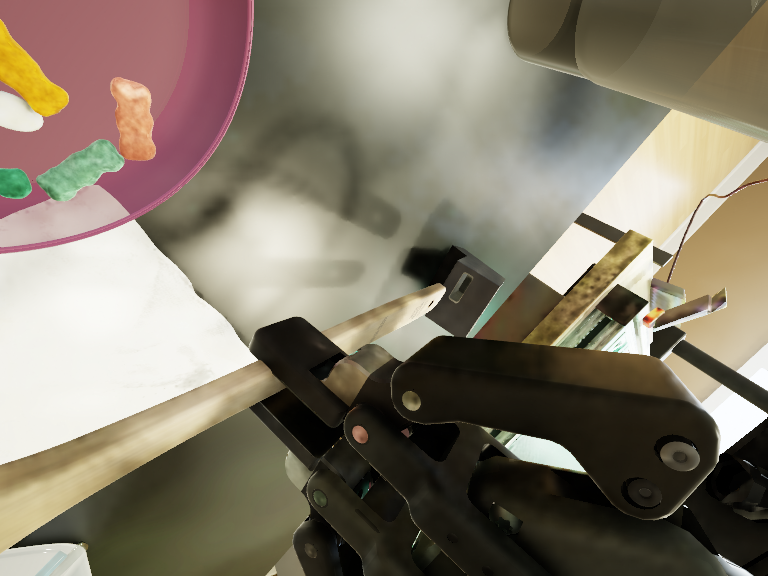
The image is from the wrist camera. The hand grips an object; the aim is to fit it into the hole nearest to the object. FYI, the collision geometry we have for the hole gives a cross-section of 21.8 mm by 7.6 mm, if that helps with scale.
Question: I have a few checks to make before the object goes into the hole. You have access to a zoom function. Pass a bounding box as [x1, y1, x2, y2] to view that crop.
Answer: [370, 240, 510, 380]
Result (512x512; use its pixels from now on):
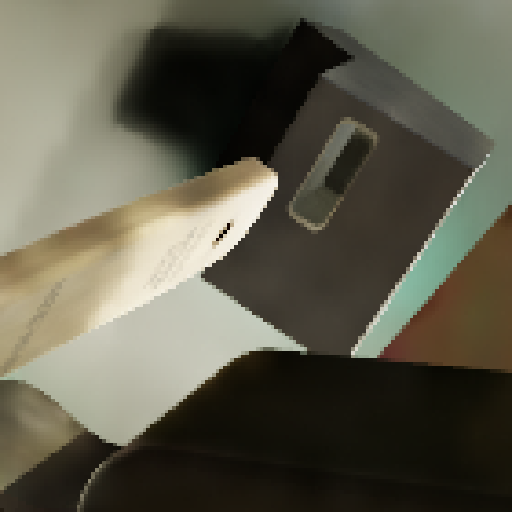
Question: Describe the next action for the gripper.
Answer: Tilt the object's back end 4° right, pivoting on its leading end. Turn it 3° counterclockwise, as seen from its back end. Shift the object 11.3 mm right and 2.2 mm up in the image. Then guide it straight in.
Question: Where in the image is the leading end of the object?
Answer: [248, 201]
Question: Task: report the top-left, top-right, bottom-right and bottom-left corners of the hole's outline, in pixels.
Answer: [343, 120], [377, 140], [320, 229], [288, 209]
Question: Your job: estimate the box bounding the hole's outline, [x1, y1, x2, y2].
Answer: [288, 120, 377, 229]
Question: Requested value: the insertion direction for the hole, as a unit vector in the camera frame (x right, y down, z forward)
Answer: [0.41, -0.17, 0.89]
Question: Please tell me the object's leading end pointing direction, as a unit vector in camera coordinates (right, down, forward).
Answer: [0.47, -0.16, 0.87]
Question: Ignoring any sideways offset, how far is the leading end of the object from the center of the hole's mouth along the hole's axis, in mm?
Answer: Hard to tell from this far: probably 0 to 26 mm. A closer look would settle it.
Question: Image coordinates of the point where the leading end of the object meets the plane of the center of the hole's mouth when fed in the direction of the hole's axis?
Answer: [276, 181]
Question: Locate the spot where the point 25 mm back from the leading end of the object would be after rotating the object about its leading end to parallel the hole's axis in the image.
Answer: [208, 228]
